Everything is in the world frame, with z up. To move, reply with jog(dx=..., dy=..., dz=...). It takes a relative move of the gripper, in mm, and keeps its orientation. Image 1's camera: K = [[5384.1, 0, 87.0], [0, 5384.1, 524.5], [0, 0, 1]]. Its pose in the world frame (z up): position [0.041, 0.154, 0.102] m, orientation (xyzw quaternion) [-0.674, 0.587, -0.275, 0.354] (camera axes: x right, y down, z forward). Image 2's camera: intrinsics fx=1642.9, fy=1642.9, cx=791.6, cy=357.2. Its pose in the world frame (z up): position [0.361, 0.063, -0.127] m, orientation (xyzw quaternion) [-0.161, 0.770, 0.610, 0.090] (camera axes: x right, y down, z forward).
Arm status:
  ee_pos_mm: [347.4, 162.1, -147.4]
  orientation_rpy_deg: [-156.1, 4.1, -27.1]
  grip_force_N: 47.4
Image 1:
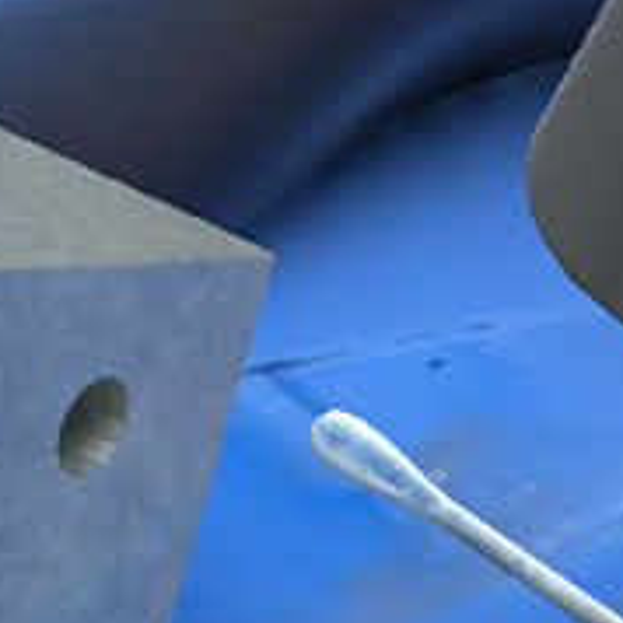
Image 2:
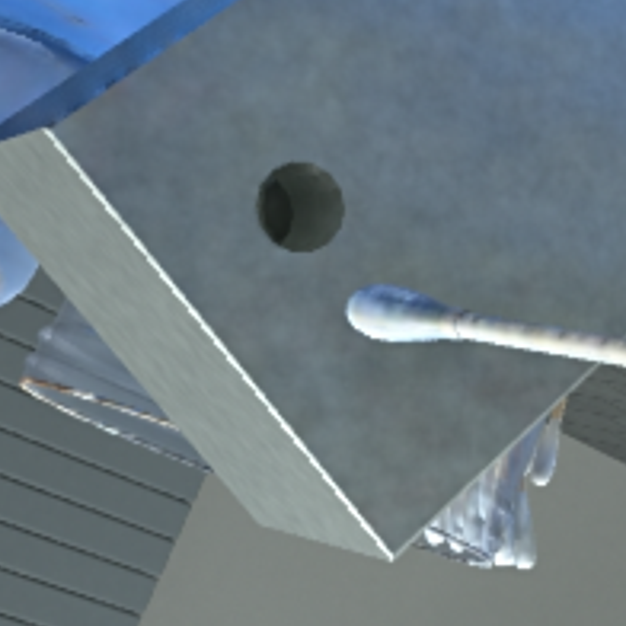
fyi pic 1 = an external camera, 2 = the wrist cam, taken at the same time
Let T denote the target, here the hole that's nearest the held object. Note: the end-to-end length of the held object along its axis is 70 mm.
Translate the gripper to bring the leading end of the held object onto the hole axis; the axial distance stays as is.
jog(dx=-0.3, dy=0.2, dz=-11.1)
